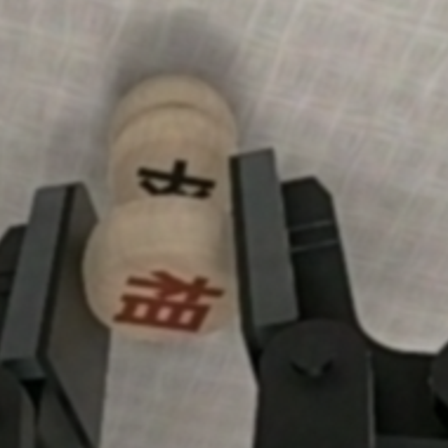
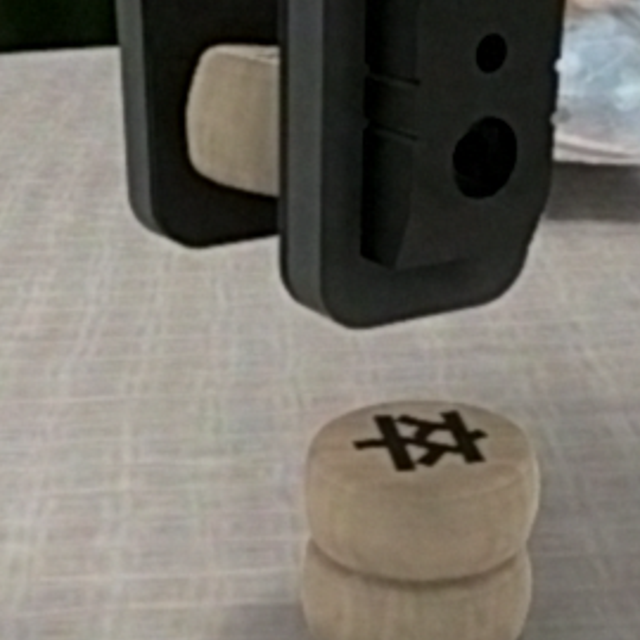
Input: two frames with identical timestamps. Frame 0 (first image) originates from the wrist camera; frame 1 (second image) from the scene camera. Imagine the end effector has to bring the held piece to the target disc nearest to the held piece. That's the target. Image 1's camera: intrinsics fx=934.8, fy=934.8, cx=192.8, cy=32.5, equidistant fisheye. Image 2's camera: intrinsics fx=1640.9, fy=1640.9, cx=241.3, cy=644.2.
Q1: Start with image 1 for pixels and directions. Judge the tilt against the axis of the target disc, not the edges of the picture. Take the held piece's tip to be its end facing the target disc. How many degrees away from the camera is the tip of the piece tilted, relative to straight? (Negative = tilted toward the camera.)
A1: -11°
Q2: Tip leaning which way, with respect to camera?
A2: Toward the camera.
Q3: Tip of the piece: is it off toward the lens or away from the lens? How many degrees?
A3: Toward the lens, 11°
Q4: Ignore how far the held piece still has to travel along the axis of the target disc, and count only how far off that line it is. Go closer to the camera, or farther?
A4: Farther.
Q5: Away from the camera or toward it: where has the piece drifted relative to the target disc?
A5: Toward it
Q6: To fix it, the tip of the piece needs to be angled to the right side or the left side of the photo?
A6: It needs to be angled to the right side.
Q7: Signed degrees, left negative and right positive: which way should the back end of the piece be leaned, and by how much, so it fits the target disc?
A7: -5°
